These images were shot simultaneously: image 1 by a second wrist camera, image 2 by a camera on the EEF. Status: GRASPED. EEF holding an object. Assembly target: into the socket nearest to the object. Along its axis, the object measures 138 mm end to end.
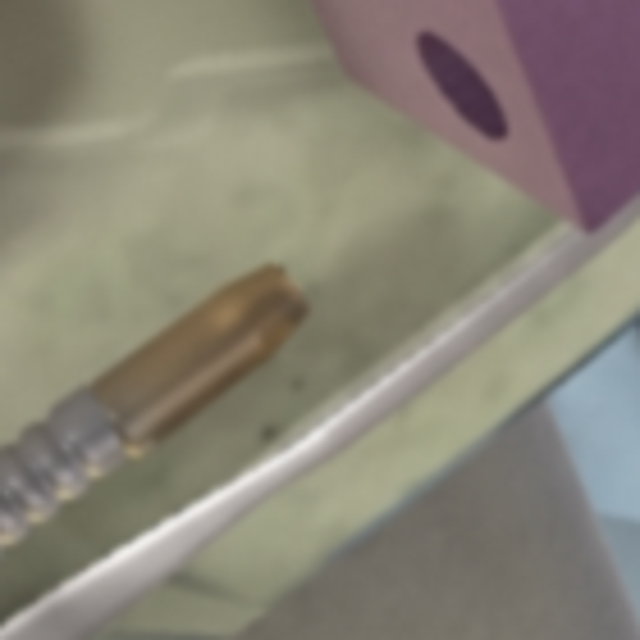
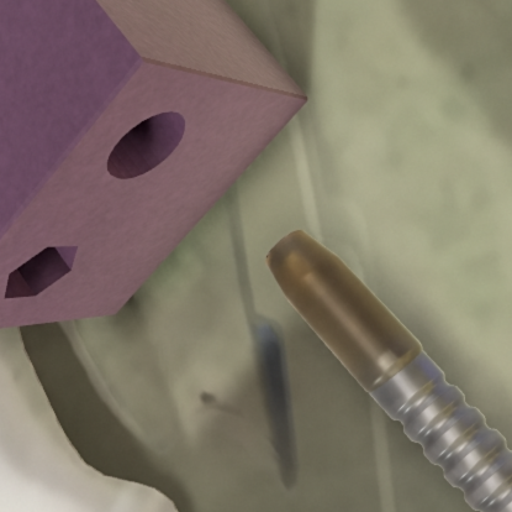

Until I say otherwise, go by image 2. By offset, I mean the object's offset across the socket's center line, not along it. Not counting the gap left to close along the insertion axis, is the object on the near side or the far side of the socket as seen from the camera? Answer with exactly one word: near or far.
near
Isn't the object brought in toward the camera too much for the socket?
Yes
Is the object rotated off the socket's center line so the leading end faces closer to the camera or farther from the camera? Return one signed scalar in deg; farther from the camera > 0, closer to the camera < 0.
-1
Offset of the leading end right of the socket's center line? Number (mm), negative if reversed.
6
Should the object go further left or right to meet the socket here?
left
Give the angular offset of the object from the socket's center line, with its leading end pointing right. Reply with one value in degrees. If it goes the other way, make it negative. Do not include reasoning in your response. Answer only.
-4
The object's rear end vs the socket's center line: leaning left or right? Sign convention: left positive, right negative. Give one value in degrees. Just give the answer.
-4
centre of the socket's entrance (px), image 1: (461, 86)
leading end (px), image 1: (293, 284)
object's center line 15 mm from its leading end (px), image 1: (159, 389)
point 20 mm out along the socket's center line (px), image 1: (287, 222)
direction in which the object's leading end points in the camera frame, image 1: [0.78, -0.59, 0.22]
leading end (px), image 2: (282, 244)
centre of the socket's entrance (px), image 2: (147, 146)
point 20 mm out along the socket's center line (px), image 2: (238, 264)
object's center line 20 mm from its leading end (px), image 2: (396, 371)
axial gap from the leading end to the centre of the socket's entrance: 22 mm
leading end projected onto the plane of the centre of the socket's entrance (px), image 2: (176, 111)
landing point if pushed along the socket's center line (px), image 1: (482, 134)
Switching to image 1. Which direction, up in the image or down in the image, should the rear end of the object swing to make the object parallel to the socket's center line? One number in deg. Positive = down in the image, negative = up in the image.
0
